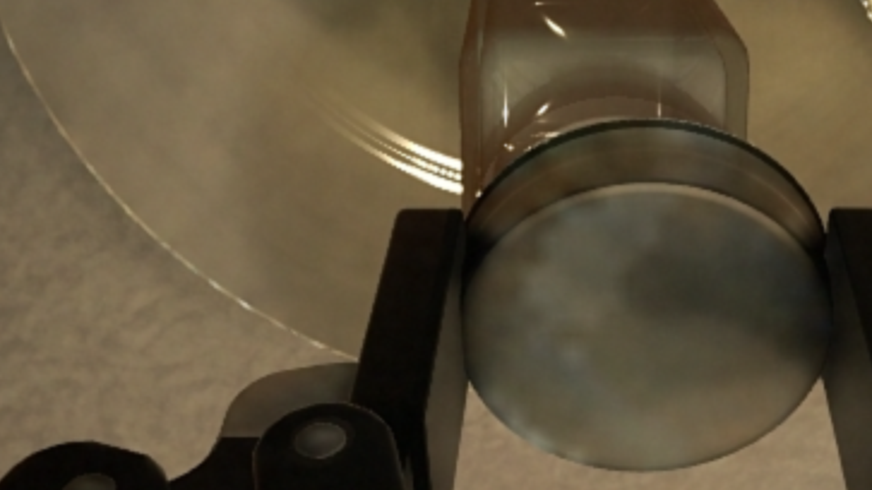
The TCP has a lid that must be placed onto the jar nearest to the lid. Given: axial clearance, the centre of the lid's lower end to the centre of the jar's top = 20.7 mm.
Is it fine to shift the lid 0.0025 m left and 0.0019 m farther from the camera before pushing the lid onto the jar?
No. Swing the lid's rear end 5° right and 15° closer to the camera, pivoting on its leading end. Then make that move, and guide it straight on.
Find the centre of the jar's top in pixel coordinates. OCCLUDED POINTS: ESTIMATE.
(613, 235)
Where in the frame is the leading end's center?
(641, 276)
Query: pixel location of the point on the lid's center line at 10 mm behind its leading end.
(644, 330)
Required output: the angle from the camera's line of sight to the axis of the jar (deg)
20
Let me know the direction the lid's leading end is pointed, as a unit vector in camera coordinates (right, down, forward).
[0.00, -0.55, 0.84]
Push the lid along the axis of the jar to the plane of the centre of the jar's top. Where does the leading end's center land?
(629, 218)
